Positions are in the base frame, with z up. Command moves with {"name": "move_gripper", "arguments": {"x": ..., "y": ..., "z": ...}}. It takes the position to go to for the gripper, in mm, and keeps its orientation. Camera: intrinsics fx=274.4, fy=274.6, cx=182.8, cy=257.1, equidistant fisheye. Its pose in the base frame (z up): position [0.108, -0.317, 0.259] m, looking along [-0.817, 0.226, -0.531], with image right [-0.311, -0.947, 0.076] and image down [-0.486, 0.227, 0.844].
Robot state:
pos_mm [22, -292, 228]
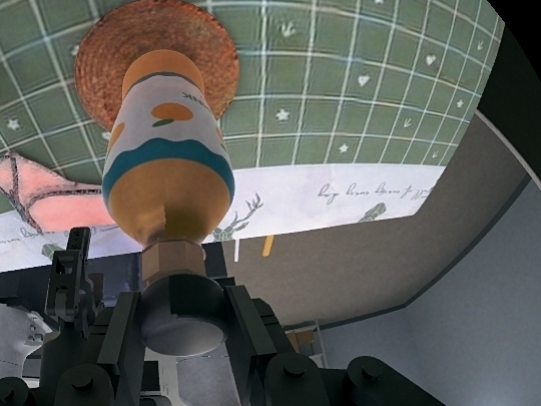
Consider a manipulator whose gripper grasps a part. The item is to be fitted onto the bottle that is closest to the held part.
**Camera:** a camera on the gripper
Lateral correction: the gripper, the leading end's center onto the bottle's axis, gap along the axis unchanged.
{"name": "move_gripper", "arguments": {"x": 23, "y": -289, "z": 228}}
